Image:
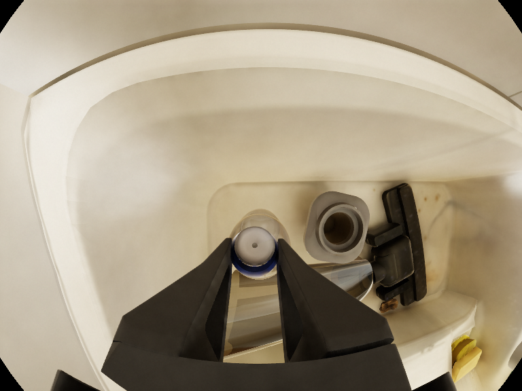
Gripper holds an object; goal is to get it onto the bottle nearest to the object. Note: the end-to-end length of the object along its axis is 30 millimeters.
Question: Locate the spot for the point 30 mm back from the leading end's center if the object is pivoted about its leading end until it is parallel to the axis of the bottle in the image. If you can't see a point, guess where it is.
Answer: (252, 272)
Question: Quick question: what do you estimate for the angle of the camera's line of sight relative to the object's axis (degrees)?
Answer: 8°
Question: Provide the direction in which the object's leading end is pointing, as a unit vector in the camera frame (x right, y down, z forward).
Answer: [-0.03, 0.42, 0.91]
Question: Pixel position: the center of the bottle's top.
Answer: (258, 264)
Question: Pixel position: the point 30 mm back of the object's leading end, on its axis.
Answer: (254, 245)
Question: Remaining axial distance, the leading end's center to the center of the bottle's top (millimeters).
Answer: 16 mm
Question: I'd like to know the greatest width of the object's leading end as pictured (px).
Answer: 45 px
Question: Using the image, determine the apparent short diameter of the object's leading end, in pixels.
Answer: 44 px
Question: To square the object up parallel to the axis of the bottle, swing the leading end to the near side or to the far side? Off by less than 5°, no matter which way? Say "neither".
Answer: Near side
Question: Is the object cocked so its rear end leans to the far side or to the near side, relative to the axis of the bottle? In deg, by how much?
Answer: Near side, 23°
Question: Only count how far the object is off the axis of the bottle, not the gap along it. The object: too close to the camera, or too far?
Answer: Too close
